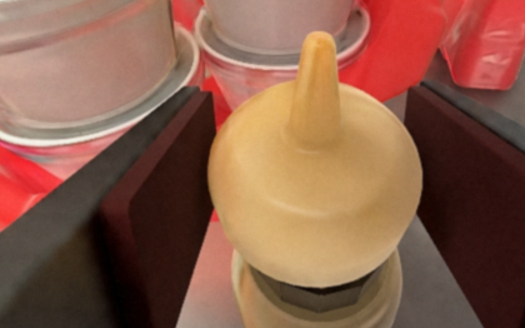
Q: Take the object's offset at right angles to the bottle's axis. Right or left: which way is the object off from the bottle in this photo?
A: It's off to the left.

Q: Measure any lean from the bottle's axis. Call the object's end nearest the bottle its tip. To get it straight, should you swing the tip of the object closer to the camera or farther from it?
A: closer

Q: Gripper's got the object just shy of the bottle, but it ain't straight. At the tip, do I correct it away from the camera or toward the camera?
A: Toward

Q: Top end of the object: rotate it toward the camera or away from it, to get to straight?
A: Away
